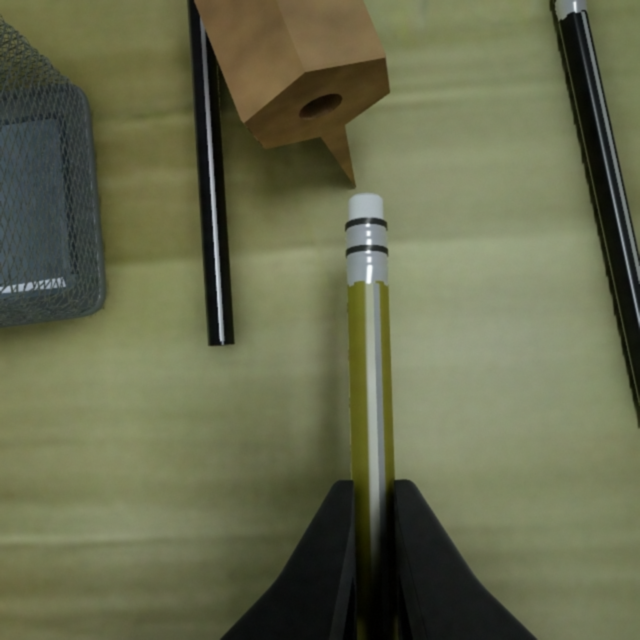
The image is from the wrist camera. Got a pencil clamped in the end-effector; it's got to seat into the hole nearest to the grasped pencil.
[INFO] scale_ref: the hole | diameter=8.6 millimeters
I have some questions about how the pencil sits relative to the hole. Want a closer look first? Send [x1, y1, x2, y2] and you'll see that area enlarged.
[200, 0, 550, 350]
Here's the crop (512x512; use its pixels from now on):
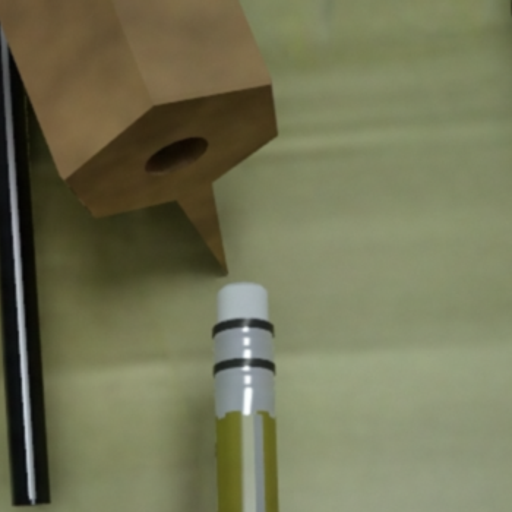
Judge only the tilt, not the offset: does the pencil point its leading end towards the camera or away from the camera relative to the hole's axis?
Away
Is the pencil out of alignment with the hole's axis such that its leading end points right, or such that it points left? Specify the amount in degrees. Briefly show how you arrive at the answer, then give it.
Leading end at (242, 289)
20 mm back along its center line: (246, 440)
If it were straight, that would be at (300, 432)
The difference has a component of 52.6 px left
At about 7.93 px/mm, that's 52.6 / 7.93 = 6.6 mm
Its rear end leans asin(6.6 / 20) = 19° that way, so its leading end points right
=> Right, 19 degrees
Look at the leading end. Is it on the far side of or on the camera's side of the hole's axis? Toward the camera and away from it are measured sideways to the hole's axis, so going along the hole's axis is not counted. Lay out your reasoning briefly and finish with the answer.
Leading end at (242, 289), hole at (176, 156)
Gap along the axis ≈ 17.8 mm
Pushed straight in, it lands at (191, 166)
Its miss has a component of 15.3 px away from the camera
Scale that way ≈ 3.04 px/mm
Offset = 15.3 / 3.04 = 5.0 mm
=> Far side
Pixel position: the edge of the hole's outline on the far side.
(181, 169)
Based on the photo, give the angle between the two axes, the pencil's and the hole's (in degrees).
21 degrees
